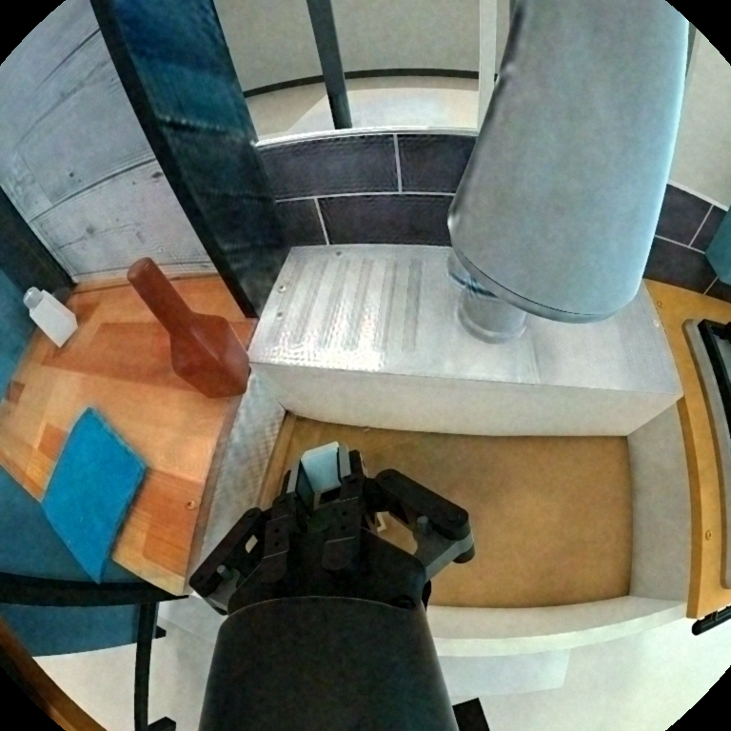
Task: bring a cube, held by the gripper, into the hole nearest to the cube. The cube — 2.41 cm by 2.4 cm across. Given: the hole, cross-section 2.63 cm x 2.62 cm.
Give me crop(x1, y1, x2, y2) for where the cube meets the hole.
crop(280, 450, 380, 550)
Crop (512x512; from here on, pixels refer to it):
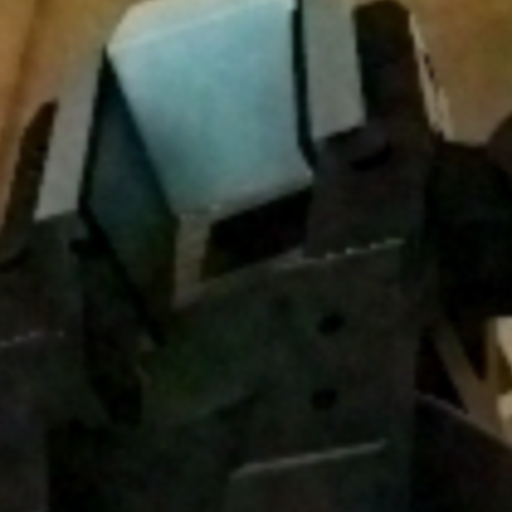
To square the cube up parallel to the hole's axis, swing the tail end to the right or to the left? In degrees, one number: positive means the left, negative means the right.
+2
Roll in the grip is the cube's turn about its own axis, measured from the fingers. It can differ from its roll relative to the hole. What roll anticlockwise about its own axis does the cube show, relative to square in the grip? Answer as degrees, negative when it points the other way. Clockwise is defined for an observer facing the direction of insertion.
+5
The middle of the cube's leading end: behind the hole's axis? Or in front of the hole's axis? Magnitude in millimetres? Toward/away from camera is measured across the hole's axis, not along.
Can't tell exactly from this view: somewhere between 5.0 mm in front and 6.0 mm behind. I'd look again from closer, or from another side.
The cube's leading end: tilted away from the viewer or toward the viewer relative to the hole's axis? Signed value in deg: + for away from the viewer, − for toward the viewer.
+2
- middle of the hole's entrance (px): [296, 218]
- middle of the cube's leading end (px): [267, 166]
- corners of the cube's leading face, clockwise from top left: [188, 167], [353, 113], [356, 164], [173, 223]
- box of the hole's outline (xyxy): [196, 156, 393, 284]
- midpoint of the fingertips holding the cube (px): [233, 100]
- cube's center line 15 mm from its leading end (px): [227, 61]
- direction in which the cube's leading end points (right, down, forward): [0.33, 0.94, -0.04]
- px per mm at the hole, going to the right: 7.6
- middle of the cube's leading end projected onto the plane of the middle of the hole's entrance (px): [291, 220]
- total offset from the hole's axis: 0.7 mm
